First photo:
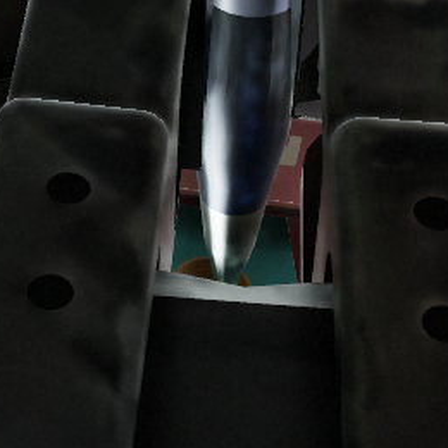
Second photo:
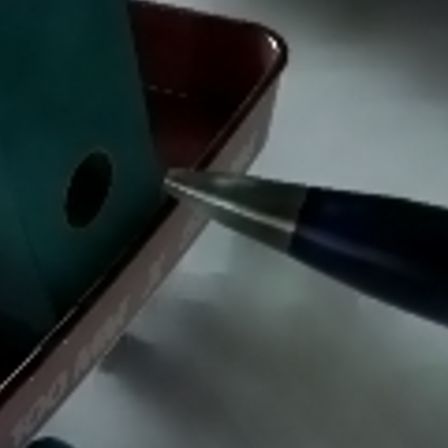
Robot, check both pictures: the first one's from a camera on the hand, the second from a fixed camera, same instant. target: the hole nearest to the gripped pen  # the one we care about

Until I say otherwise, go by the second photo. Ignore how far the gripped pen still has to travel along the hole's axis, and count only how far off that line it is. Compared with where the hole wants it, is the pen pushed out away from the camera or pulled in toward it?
Pulled in

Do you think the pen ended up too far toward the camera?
Yes

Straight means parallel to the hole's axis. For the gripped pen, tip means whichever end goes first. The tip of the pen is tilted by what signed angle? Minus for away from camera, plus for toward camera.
+11°

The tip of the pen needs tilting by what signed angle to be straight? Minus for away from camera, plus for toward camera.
-11°

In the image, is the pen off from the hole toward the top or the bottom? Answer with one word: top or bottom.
top

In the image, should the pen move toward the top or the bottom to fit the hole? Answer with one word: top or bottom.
bottom

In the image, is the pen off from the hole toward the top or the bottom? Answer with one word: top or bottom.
top
